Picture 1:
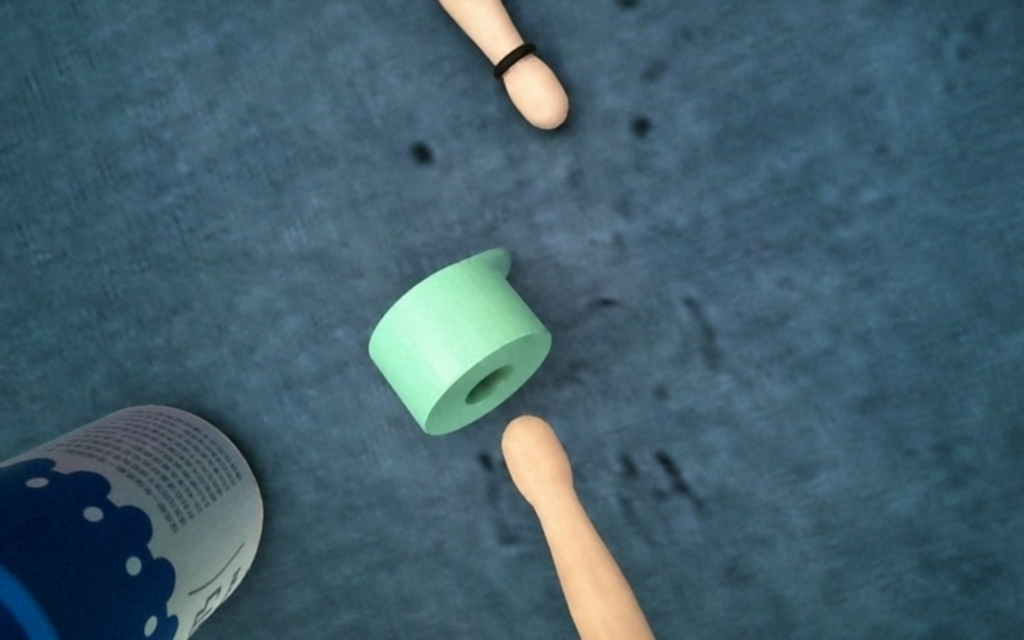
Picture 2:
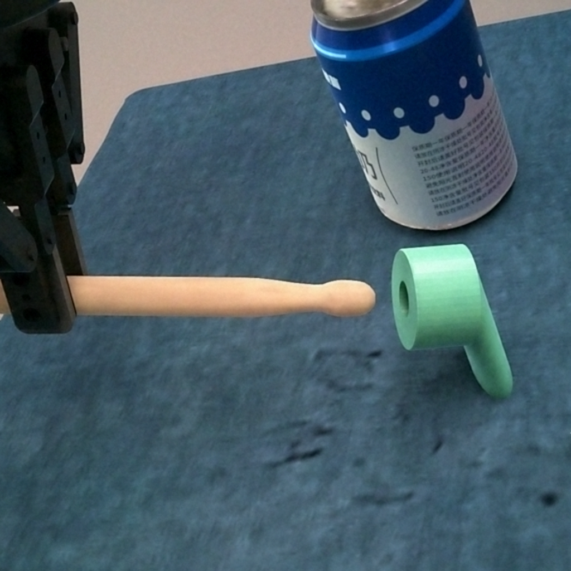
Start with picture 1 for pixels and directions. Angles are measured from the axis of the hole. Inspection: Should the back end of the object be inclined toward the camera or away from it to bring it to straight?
The back end should be inclined 9° toward the camera.
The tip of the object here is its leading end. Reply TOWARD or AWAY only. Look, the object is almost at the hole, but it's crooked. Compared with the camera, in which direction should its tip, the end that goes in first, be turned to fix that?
AWAY
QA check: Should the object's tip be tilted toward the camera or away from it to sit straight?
The tip should be tilted 9° away from the camera.
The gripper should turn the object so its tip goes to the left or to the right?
So the tip goes to the left.
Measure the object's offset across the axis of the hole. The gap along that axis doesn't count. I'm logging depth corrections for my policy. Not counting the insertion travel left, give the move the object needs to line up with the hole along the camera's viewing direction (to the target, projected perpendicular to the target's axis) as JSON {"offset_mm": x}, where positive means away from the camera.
{"offset_mm": 3}
